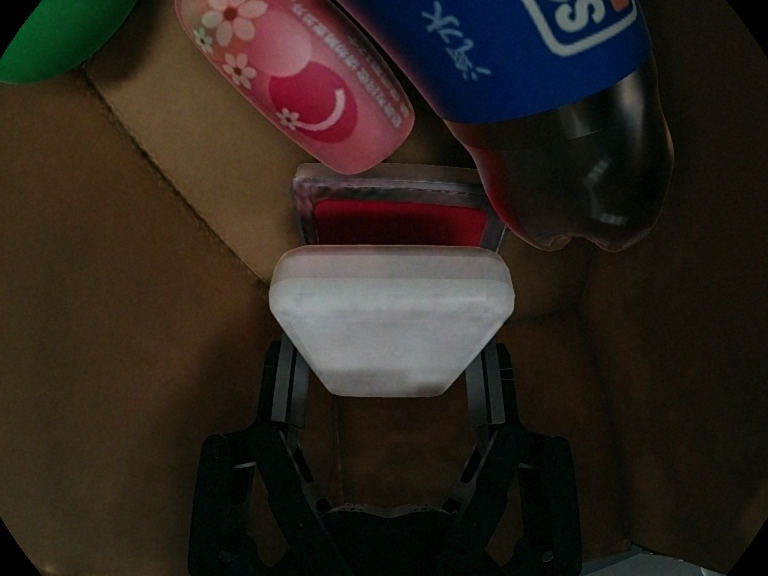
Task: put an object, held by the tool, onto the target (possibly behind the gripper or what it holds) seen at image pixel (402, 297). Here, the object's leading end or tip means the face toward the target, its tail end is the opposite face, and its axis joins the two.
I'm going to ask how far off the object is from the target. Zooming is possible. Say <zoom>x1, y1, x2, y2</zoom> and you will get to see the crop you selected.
<zoom>250, 0, 720, 470</zoom>
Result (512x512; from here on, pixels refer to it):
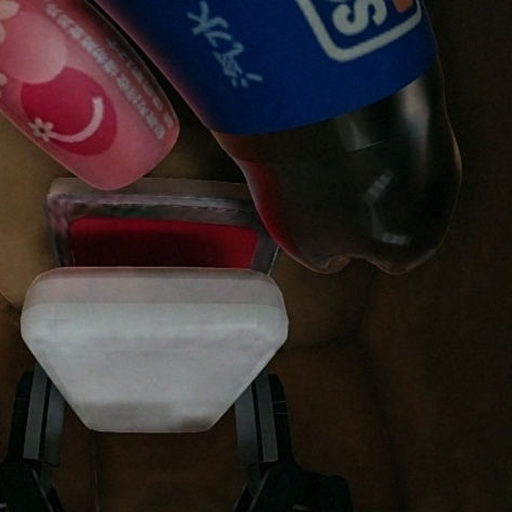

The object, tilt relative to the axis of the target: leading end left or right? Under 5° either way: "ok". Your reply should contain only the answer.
ok

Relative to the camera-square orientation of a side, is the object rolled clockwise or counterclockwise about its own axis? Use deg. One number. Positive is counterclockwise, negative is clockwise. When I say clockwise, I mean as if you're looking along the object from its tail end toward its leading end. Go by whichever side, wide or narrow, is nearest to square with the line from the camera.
-1

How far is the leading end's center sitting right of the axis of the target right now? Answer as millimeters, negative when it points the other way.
-6

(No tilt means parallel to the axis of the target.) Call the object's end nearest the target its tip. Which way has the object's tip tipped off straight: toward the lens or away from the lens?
Toward the lens, by 6°.

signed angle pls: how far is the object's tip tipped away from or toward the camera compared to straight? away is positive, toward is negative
-6°

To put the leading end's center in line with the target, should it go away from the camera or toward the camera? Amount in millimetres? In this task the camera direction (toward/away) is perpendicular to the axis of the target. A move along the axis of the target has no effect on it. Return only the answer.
away, 12 mm
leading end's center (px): x=150, y=352
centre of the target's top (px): x=165, y=324
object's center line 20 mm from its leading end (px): x=150, y=403
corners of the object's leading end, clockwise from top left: x=35, y=261, x=274, y=266, x=206, y=394, x=89, y=392
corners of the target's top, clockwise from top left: x=40, y=200, x=305, y=210, x=227, y=386, x=88, y=384
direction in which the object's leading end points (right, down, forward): [0.01, -0.85, 0.52]
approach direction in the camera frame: [0.01, -0.79, 0.61]
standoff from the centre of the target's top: 22 mm
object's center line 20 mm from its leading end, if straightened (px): x=150, y=401
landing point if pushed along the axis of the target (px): x=150, y=306
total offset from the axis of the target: 14 mm
